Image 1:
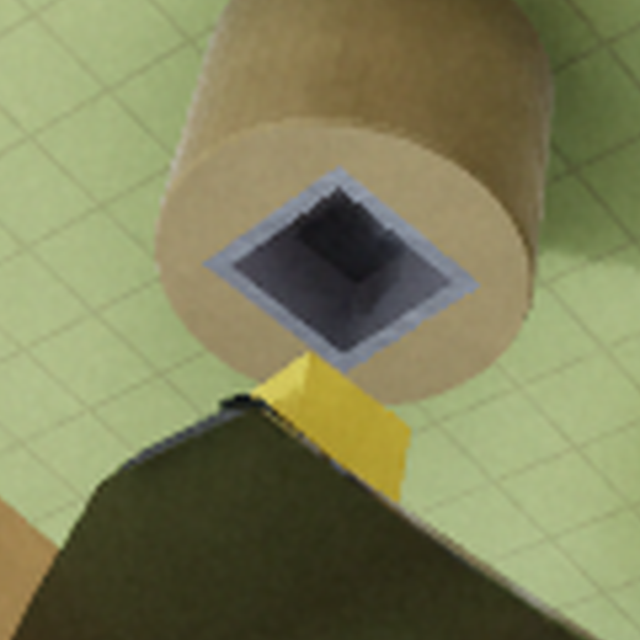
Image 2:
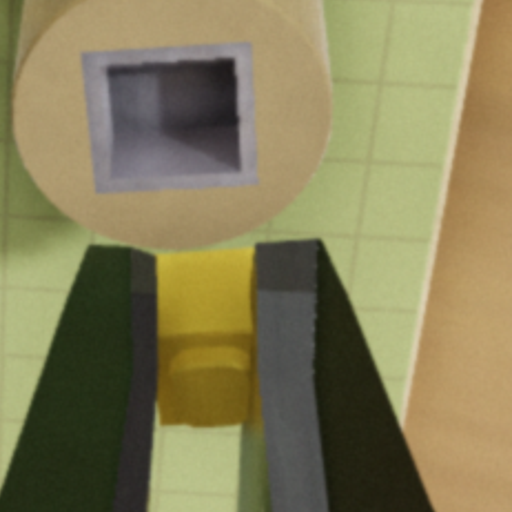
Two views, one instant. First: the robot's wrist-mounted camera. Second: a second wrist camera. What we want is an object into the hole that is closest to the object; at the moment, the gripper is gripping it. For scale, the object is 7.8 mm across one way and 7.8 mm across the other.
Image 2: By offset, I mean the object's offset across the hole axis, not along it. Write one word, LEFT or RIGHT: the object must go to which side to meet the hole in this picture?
LEFT
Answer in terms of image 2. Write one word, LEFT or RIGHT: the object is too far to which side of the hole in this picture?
RIGHT
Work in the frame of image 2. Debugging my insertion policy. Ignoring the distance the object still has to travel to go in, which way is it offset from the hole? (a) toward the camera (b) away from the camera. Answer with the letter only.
b
